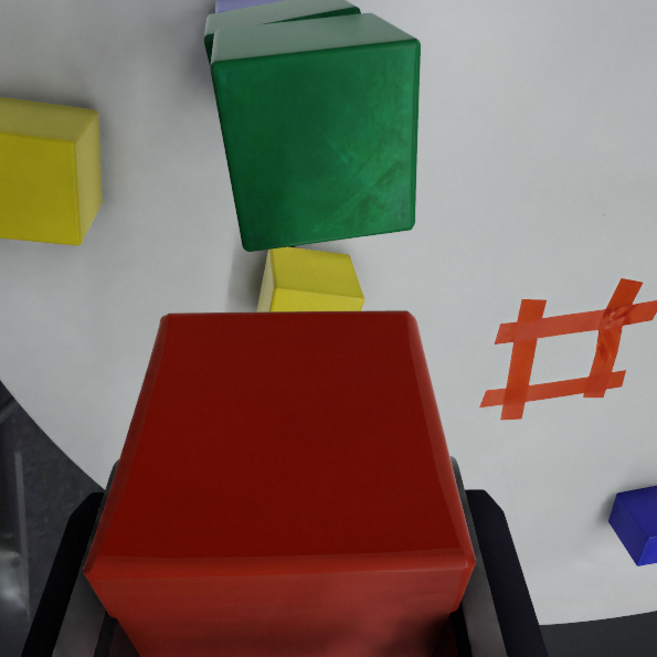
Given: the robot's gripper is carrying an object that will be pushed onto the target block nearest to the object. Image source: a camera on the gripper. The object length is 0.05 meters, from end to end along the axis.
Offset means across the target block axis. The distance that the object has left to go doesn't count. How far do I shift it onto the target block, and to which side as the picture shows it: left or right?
20.6 mm to the right
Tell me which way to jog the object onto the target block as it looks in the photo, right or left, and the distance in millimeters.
Right, 20.6 millimeters
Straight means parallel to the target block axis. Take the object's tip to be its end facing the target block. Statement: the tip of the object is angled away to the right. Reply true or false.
true
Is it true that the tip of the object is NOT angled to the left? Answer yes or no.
yes
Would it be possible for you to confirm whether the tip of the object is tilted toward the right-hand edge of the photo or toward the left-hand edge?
It is tilted toward the right-hand edge.
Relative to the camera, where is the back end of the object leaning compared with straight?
Away from the camera
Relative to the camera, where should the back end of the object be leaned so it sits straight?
Toward the camera
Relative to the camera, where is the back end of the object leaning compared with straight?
Away from the camera
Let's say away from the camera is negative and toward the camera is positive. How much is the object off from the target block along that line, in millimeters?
-33.5 mm
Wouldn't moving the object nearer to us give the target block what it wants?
Yes
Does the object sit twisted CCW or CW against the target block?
It sits twisted 4° CW.
